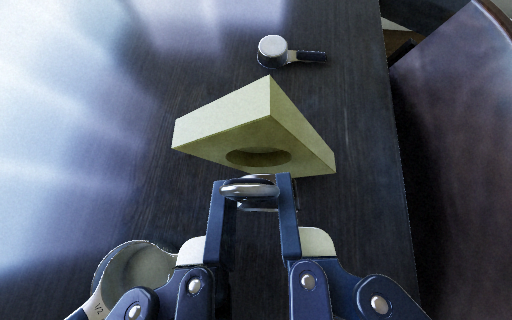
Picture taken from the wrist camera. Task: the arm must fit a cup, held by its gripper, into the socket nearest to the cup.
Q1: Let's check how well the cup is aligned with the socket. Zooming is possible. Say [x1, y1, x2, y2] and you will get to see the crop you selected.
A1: [180, 80, 330, 230]
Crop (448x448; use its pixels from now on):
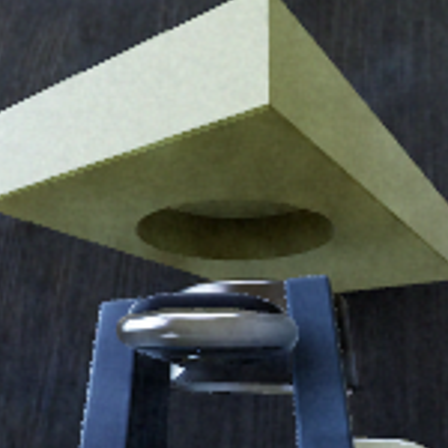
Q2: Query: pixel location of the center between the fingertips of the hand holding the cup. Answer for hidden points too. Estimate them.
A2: [222, 320]
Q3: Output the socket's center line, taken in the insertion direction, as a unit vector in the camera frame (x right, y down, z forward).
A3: [0.01, -0.96, 0.29]
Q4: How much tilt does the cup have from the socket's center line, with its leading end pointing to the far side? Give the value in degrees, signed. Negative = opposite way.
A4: 1
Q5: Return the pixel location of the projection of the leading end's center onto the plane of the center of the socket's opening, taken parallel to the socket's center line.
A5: [252, 238]
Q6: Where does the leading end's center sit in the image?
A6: [253, 298]
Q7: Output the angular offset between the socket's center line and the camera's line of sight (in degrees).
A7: 73°
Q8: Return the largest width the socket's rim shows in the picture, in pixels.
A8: 200 px
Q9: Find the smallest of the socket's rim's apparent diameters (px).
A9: 60 px
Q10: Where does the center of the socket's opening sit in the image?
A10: [235, 235]
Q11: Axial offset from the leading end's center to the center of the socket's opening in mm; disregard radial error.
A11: 20.0 mm
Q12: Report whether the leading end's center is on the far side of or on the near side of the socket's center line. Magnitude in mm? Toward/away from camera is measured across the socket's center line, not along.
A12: Hard to tell from this view: somewhere between 7.0 mm to the near side and 7.0 mm to the far side. I'd look again from closer, or from another side.
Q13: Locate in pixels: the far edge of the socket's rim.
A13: [236, 260]
